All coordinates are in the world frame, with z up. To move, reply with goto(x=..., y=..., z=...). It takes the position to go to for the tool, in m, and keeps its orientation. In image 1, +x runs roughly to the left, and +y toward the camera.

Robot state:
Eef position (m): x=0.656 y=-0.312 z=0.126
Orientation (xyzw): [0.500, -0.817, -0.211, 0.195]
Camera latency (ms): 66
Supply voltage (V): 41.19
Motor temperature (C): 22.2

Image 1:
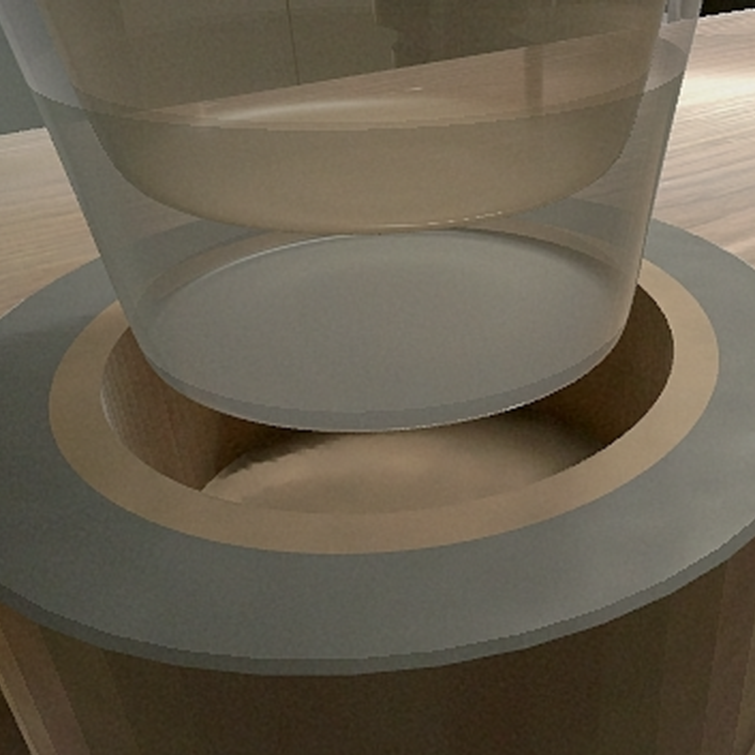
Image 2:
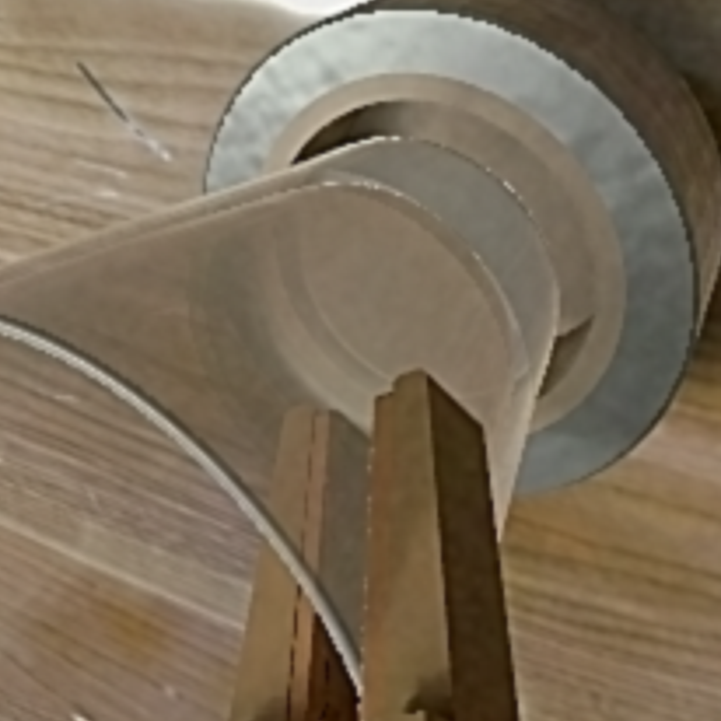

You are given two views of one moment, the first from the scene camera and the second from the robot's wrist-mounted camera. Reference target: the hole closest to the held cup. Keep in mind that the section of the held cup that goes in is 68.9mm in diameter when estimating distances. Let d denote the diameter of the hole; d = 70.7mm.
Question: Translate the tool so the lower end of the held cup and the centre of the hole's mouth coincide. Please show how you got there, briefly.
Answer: Now at x=0.656 y=-0.312 z=0.126
Move by x=0.000 y=0.000 z=-0.003
x: 0.656 + 0.000 = 0.656
y: -0.312 + 0.000 = -0.312
z: 0.126 - 0.003 = 0.123
Answer: goto(x=0.656, y=-0.312, z=0.123)
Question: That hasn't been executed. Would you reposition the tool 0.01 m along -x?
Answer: goto(x=0.646, y=-0.312, z=0.126)
